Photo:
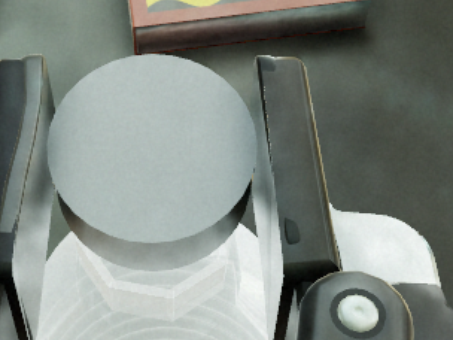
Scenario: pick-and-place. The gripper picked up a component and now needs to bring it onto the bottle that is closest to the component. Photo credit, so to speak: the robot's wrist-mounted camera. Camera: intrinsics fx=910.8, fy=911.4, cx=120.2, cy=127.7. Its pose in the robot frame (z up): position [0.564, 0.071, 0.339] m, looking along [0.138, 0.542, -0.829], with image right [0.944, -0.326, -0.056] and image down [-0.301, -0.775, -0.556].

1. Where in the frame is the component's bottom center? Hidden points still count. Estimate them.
(153, 178)
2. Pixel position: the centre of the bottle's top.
(155, 224)
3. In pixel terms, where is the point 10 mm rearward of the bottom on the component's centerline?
(151, 149)
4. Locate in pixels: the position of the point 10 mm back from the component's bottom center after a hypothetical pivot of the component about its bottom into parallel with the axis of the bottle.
(151, 142)
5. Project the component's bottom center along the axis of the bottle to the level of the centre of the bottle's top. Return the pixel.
(153, 192)
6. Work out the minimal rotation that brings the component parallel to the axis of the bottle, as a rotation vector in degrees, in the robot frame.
[-6, 2, 0]
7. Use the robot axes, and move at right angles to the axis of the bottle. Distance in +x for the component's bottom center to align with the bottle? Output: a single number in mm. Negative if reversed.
-1.7
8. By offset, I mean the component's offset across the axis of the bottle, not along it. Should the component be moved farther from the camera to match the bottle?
No
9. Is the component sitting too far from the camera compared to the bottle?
Yes
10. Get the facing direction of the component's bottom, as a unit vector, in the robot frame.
[0.03, 0.11, -0.99]
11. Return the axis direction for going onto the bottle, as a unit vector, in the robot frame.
[0.00, 0.00, -1.00]
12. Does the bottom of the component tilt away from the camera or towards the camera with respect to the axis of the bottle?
Away
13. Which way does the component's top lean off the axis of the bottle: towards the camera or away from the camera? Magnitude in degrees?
Towards, 7°
